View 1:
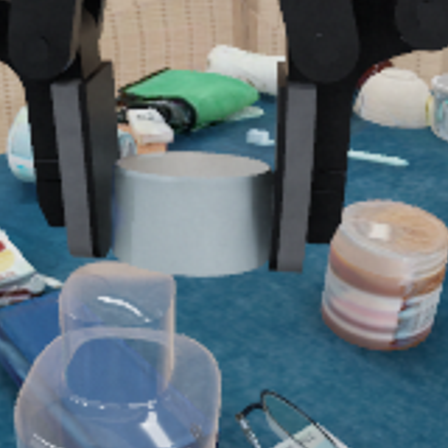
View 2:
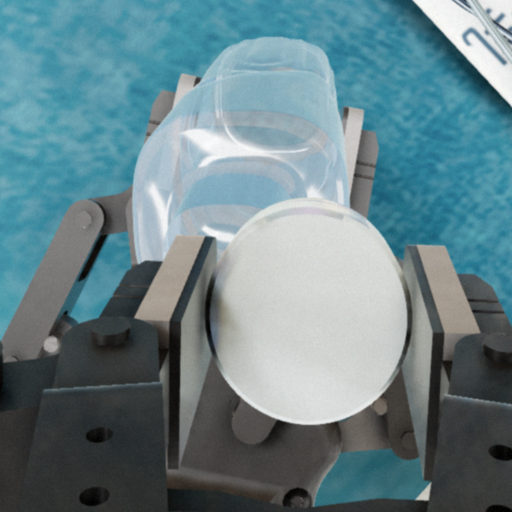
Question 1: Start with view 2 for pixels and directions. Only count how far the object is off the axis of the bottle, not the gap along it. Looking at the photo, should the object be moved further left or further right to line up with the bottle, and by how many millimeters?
Further left, 15.9 mm
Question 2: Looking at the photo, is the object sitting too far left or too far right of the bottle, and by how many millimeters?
Too far right, 15.9 mm
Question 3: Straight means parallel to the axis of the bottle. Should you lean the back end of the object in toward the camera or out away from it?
away
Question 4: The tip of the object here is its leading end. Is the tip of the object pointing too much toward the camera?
No
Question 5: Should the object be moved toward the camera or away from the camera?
away from the camera
